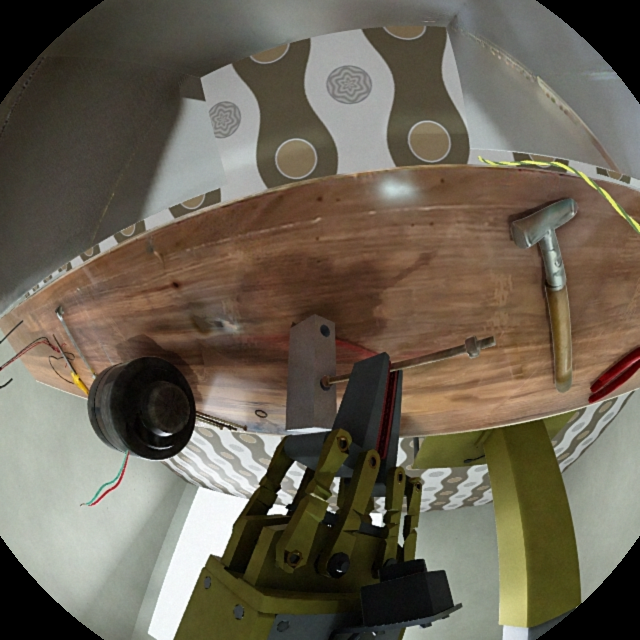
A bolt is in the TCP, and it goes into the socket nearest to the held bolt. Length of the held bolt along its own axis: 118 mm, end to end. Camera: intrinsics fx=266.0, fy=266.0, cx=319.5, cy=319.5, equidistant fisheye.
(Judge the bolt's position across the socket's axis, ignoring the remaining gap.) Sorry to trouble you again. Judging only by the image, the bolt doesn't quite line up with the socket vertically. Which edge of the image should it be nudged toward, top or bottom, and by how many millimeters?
Bottom, 1.9 mm

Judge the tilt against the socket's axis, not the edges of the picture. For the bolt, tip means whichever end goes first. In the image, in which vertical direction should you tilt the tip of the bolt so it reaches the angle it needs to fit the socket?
Down
